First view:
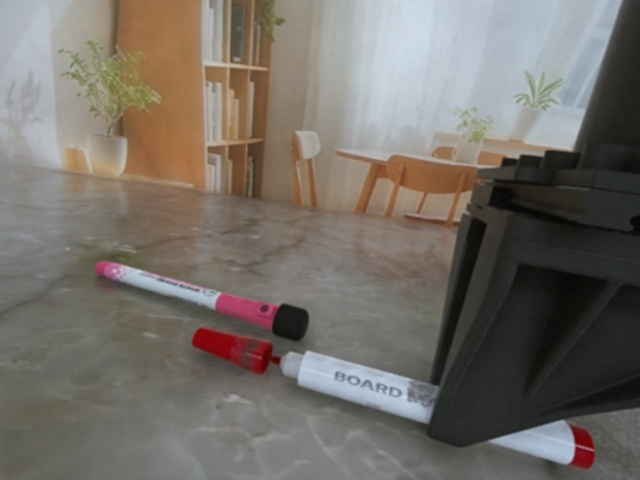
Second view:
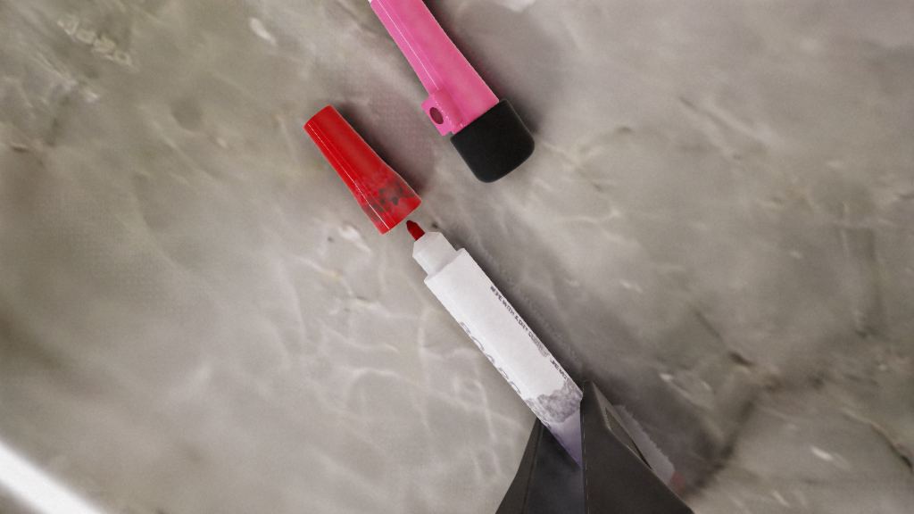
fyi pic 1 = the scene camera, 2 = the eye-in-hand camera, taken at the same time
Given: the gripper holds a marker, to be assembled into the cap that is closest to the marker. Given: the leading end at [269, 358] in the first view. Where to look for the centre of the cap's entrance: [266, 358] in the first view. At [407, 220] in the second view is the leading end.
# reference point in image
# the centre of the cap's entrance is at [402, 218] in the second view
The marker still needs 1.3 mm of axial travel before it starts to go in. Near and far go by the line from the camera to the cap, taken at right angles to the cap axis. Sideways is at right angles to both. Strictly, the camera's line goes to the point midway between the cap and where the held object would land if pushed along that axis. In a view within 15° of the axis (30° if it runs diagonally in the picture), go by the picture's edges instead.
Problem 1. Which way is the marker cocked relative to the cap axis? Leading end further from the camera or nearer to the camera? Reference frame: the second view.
Further

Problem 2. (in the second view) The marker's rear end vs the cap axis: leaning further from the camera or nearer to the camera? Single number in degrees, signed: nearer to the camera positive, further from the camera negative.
2
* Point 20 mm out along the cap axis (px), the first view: [310, 372]
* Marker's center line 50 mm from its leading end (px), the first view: [387, 391]
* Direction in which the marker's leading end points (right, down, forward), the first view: [-0.96, -0.18, 0.22]
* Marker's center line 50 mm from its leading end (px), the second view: [525, 363]
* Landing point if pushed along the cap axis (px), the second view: [403, 216]
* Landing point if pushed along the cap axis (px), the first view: [267, 357]
